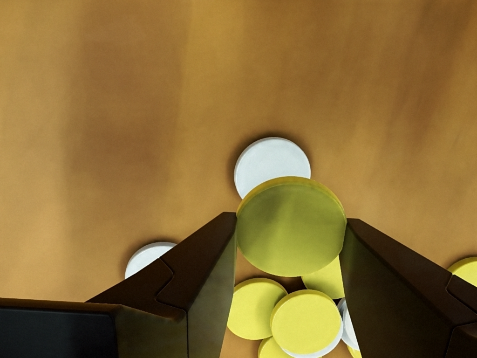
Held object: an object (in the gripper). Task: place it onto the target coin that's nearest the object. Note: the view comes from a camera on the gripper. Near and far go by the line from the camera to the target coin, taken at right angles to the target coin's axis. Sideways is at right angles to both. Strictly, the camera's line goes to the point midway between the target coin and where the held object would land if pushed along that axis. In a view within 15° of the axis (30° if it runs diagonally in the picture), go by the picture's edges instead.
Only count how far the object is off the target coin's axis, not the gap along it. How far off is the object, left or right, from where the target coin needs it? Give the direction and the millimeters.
3.2 mm left
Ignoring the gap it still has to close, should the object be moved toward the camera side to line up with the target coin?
No
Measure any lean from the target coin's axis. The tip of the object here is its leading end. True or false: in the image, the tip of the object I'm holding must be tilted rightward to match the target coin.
False
